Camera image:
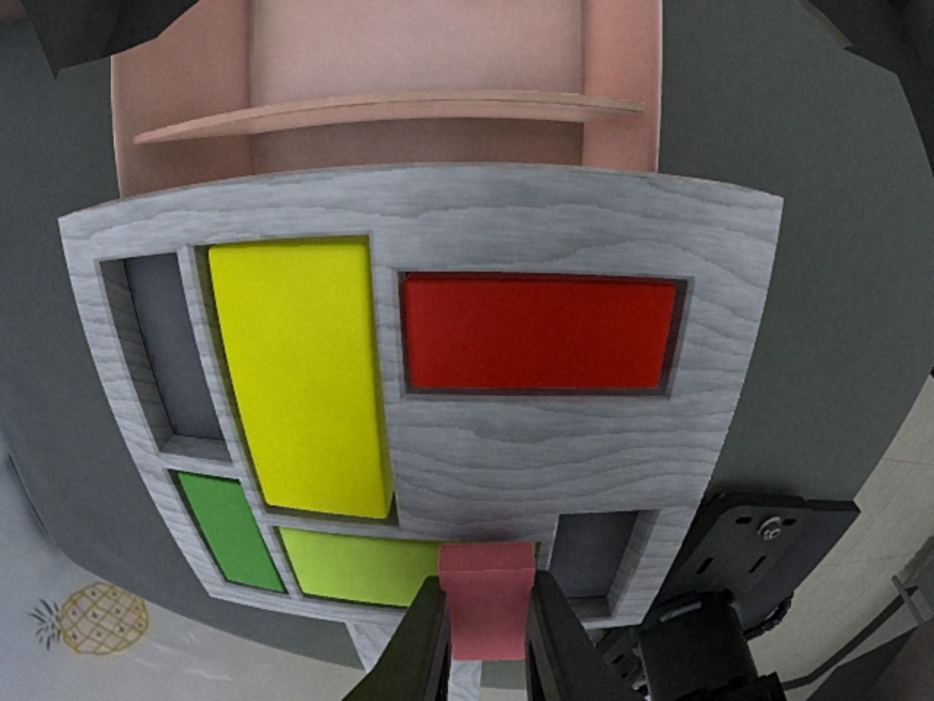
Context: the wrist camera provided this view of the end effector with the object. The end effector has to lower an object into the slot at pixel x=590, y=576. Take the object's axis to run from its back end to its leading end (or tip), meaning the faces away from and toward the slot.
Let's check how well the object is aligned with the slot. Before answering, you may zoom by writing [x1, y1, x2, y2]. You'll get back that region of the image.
[250, 231, 720, 701]
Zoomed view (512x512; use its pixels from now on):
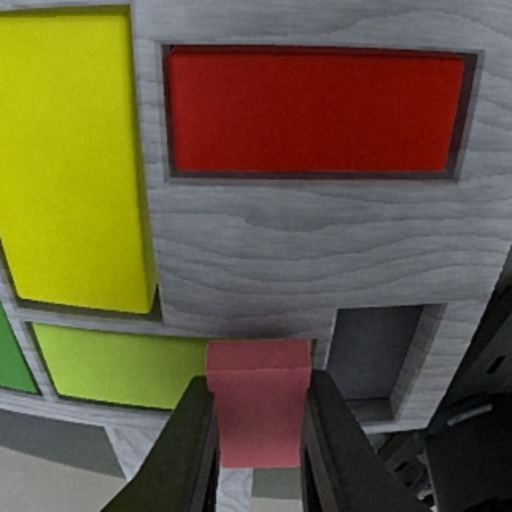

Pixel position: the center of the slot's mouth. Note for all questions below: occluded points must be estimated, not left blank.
(371, 376)

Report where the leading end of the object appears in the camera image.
(259, 399)

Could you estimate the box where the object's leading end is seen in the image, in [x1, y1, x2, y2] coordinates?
[206, 336, 308, 443]

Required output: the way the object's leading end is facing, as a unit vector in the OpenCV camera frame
[0.02, -0.44, 0.90]

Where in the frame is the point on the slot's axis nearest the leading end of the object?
(373, 388)

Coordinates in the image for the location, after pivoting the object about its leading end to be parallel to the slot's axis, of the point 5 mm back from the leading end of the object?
(259, 418)

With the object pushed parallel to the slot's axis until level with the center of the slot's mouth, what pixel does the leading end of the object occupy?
(259, 387)

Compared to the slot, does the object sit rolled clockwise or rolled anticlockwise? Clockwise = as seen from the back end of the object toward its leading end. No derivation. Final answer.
Anticlockwise

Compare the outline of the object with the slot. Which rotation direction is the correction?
Clockwise

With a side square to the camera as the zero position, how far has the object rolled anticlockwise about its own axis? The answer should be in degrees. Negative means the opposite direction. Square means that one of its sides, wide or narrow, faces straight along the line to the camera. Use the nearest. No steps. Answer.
0
